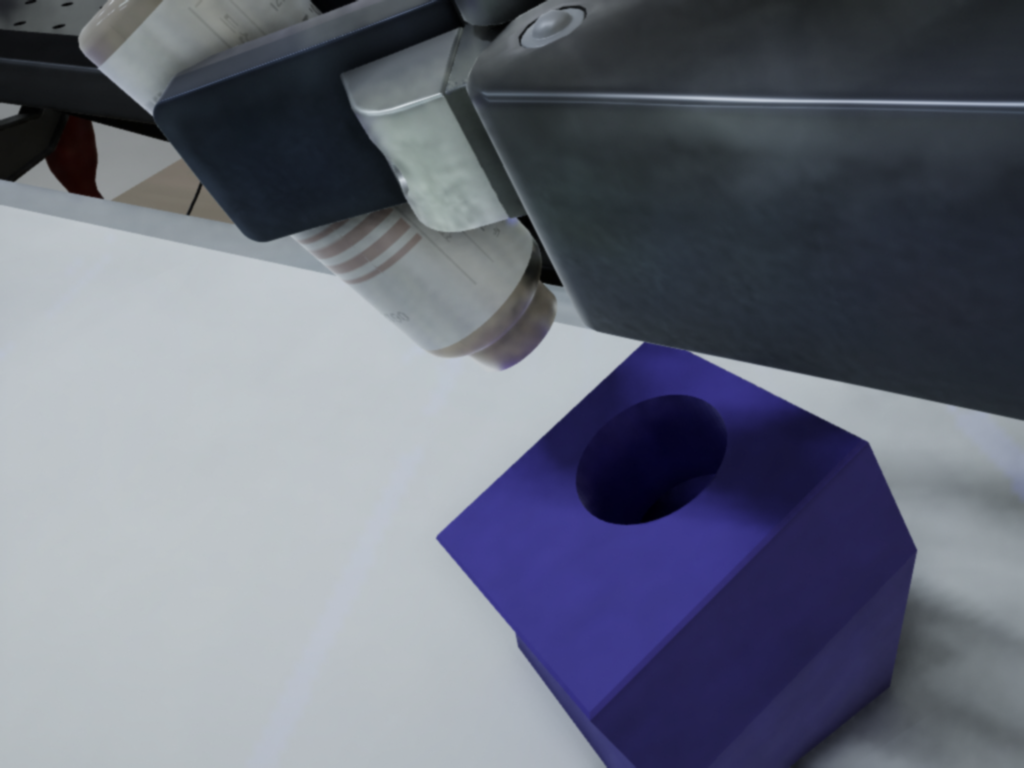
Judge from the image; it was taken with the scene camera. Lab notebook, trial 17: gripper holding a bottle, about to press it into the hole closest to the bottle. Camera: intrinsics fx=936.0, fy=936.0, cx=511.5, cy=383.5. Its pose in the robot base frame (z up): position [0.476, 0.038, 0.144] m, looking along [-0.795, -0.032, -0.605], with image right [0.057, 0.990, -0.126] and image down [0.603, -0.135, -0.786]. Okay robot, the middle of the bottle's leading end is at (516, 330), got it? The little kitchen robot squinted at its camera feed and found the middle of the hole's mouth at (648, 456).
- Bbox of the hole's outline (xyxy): [576, 394, 727, 524]
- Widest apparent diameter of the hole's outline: 164 px
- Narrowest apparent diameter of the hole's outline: 112 px
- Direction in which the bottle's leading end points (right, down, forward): [0.64, 0.58, 0.51]
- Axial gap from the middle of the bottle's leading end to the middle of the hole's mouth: 20 mm
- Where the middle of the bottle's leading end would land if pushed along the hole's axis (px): (575, 413)
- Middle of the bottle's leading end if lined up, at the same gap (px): (588, 367)
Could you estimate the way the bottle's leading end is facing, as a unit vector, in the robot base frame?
[-0.02, 0.54, -0.84]
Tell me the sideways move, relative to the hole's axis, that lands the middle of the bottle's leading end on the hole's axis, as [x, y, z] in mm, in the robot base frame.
[16.7, 9.5, 3.5]
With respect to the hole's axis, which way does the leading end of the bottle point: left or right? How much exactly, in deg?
Right, 9.4°
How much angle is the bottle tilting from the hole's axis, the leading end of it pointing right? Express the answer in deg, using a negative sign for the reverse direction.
9.4
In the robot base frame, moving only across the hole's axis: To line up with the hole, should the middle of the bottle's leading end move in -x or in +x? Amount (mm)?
+x, 17 mm
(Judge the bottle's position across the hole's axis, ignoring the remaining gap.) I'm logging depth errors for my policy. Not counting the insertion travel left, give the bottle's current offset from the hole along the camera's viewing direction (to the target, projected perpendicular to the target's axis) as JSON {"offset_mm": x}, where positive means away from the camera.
{"offset_mm": 19}
